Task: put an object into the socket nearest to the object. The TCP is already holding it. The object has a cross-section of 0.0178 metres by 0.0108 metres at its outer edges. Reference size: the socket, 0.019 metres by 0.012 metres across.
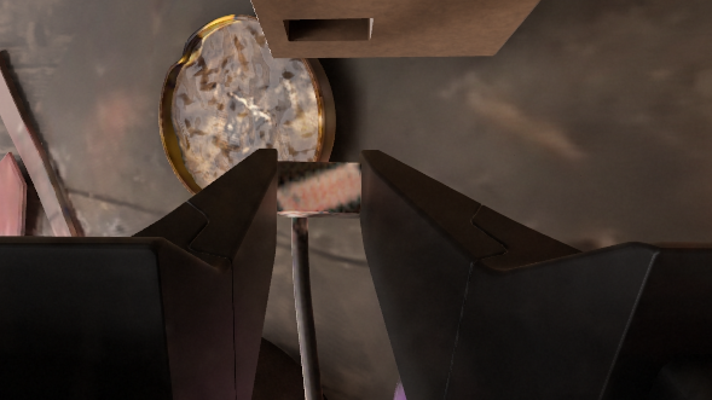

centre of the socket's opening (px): (328, 30)
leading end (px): (318, 166)
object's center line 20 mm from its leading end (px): (315, 263)
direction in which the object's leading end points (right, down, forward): [0.04, -0.97, 0.26]
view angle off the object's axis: 78.2°
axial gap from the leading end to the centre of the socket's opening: 30.0 mm
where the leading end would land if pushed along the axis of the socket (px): (320, 34)

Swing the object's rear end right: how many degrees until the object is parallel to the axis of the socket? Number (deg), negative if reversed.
0.9

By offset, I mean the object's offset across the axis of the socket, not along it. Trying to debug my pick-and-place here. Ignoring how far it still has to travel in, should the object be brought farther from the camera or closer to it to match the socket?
Closer

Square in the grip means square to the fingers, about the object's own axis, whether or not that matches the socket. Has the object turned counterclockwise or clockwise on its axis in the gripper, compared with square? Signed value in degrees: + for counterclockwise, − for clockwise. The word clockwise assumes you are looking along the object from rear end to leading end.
7.2

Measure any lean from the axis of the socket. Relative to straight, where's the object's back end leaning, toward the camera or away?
It's leaning toward the camera.
